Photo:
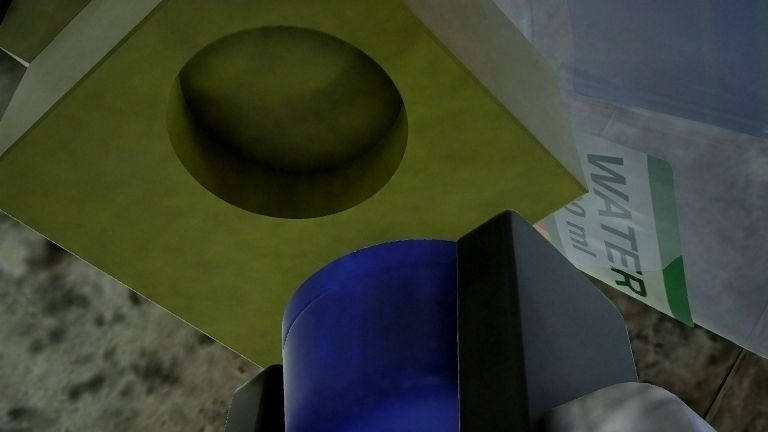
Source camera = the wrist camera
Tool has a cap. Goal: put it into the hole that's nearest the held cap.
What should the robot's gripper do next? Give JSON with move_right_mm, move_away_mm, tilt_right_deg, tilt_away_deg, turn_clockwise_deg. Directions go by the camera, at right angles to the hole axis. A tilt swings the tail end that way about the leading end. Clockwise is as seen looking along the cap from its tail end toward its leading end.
{"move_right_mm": -16.1, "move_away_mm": -8.7, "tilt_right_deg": -4, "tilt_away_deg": -2, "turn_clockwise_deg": 0}
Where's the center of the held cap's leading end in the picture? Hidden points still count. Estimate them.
[409, 323]
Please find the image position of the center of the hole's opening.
[288, 131]
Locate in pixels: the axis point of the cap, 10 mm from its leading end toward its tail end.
[419, 393]
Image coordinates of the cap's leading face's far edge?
[401, 395]
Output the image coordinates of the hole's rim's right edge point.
[409, 134]
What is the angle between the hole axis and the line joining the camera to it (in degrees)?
37.8 degrees
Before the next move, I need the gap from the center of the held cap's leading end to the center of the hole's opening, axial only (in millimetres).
26.1 mm
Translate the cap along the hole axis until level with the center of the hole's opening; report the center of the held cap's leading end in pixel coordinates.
[402, 182]
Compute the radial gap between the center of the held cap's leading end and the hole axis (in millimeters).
18.3 mm
